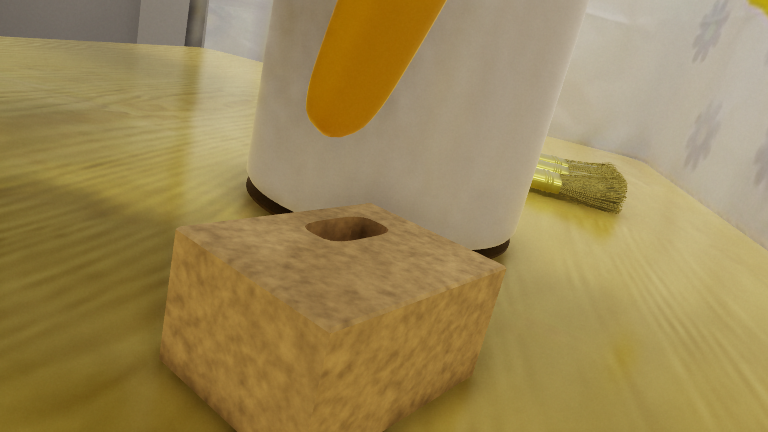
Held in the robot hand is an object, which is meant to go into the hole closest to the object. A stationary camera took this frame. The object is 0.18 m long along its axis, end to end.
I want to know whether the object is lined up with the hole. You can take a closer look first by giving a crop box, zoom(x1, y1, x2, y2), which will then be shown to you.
zoom(130, 0, 500, 370)
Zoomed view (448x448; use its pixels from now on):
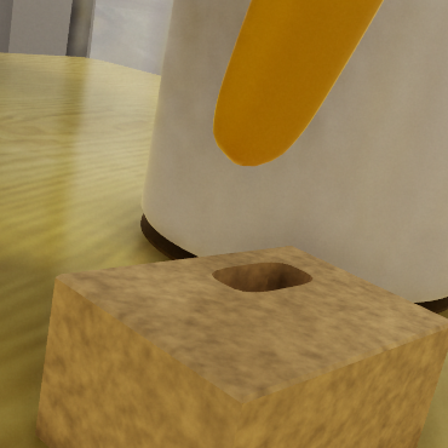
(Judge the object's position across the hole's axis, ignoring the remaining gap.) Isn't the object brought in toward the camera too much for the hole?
Yes
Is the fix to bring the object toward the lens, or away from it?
Away from the lens, 11.3 mm.
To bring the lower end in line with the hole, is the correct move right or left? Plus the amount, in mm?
8.3 mm right
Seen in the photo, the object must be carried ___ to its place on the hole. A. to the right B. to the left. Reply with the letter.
A
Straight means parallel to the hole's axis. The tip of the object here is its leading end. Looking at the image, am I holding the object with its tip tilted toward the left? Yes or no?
Yes
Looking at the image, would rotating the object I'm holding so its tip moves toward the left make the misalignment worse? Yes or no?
Yes
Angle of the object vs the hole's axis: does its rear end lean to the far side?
No
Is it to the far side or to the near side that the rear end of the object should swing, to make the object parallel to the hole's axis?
Far side
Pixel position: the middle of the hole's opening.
(264, 276)
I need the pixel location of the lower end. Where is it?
(241, 159)
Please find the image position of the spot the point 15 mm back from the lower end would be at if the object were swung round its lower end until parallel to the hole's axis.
(260, 68)
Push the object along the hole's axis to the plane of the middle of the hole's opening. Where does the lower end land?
(215, 287)
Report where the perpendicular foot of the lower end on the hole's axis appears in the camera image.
(290, 159)
